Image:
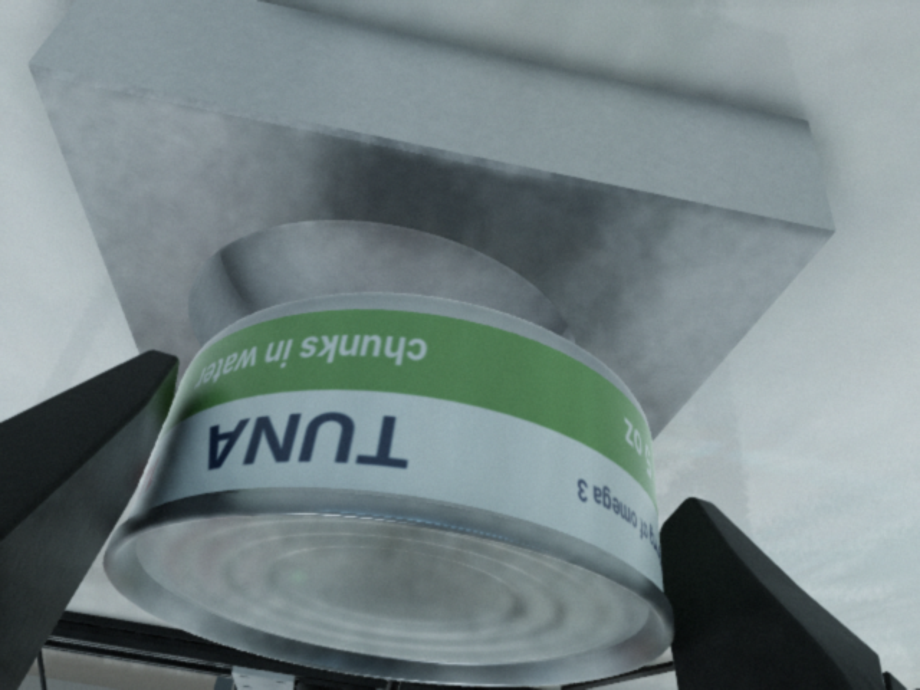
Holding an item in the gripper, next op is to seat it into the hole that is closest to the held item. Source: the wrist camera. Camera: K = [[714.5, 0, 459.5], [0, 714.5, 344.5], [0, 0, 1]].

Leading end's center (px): (418, 428)
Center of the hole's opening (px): (383, 358)
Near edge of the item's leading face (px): (452, 292)
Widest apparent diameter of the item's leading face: 451 px
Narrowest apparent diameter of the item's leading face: 225 px
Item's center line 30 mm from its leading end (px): (394, 592)
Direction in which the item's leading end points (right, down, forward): [0.10, -0.80, 0.59]
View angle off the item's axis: 61°
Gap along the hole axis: 2.47 cm
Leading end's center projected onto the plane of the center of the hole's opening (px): (436, 322)
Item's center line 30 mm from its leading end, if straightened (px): (391, 593)
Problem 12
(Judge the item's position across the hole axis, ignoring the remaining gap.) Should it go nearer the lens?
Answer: No
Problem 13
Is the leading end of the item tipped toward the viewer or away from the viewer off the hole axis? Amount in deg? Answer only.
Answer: Away, 1°
